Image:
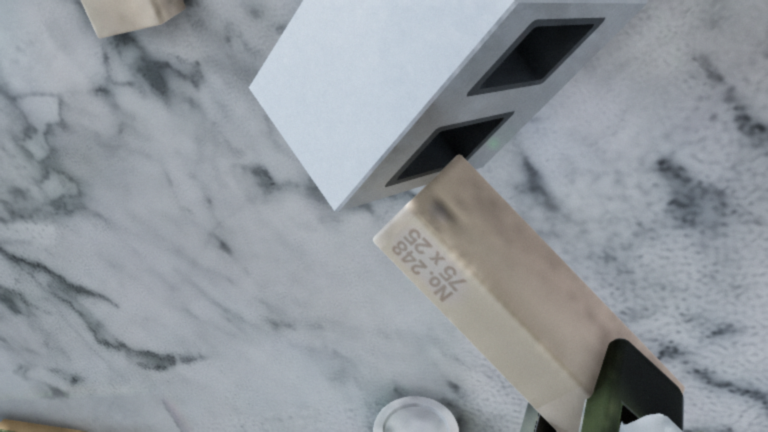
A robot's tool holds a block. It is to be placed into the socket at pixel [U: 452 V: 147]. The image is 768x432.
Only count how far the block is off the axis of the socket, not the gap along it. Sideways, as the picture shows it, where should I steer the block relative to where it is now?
Further right

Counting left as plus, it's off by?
12.6 mm

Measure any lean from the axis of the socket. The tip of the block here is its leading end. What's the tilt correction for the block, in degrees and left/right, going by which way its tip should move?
7.7° right

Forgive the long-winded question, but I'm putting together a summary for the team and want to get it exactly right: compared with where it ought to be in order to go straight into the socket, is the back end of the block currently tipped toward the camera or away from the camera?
Away
